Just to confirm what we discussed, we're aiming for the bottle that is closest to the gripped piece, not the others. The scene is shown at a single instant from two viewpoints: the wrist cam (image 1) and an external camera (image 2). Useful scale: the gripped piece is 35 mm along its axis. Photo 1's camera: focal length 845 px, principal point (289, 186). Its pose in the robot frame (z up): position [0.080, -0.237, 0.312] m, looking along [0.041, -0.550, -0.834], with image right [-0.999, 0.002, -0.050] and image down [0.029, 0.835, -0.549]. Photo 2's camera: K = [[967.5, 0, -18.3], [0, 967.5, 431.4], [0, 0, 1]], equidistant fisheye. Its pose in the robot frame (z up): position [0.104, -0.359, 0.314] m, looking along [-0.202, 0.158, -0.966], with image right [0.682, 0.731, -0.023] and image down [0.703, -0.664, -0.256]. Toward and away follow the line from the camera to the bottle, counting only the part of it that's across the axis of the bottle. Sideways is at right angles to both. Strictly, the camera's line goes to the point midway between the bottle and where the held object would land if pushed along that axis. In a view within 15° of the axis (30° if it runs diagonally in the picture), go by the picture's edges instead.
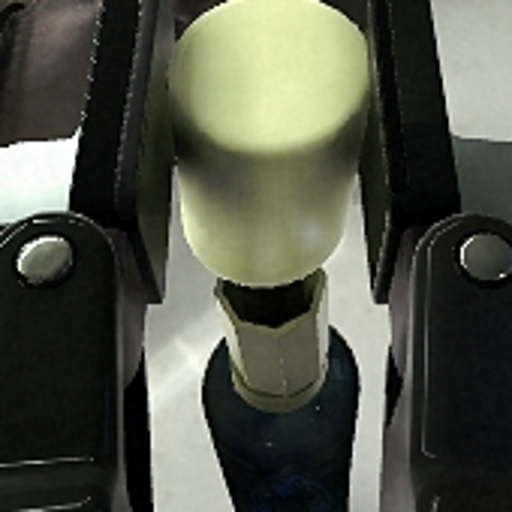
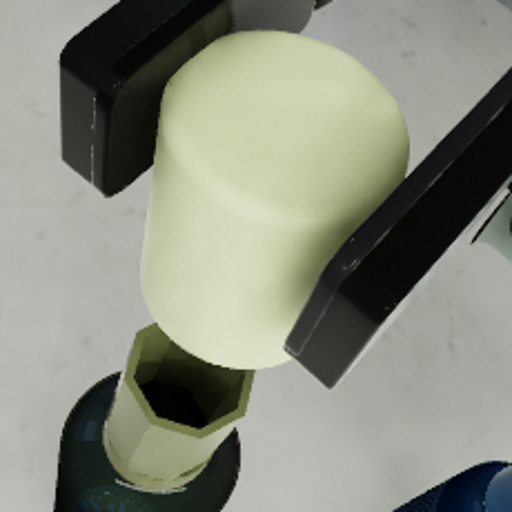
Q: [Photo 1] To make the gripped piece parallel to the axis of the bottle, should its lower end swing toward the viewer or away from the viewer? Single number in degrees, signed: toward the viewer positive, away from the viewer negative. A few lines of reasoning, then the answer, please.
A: If it were straight, the gripped piece would be seen about 32° from end-on
It's seen about 30° from end-on
Its upper end leans 32 - 30 = 2° toward the viewer, so its lower end points away from the viewer
=> +2
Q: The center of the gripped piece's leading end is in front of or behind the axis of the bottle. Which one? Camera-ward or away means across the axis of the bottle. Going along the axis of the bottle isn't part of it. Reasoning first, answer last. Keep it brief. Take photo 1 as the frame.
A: Photo 1: lower end at (265, 215), bottle at (270, 283)
Photo 2: lower end at (237, 284), bottle at (190, 372)
Let g be the gap along the axis, d the offset away from photo 1's camera, and s the offset to the right in photo 1
s ≈ 0.7 mm
In photo 1 it looks 10.3 mm out along the axis: 0.46 g + 0.89 d = 10.3
In photo 2 it looks 12.7 mm out along the axis: 0.36 g - 0.92 d + 0.12 s = 12.7
Solving: g = 27.8 mm, d = -2.8 mm
=> In front
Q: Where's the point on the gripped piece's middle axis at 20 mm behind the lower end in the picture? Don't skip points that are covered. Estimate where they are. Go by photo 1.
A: (265, 140)
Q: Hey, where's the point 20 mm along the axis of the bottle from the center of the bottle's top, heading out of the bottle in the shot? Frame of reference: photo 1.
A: (262, 227)
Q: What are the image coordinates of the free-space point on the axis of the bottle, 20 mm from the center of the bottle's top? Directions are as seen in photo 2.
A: (217, 325)
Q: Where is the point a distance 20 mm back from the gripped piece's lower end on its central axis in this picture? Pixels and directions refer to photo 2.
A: (270, 199)
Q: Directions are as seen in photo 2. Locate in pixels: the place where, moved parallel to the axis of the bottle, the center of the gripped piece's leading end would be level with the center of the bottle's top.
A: (196, 356)
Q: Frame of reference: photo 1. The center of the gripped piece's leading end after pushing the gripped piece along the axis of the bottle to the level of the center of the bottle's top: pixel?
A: (276, 296)
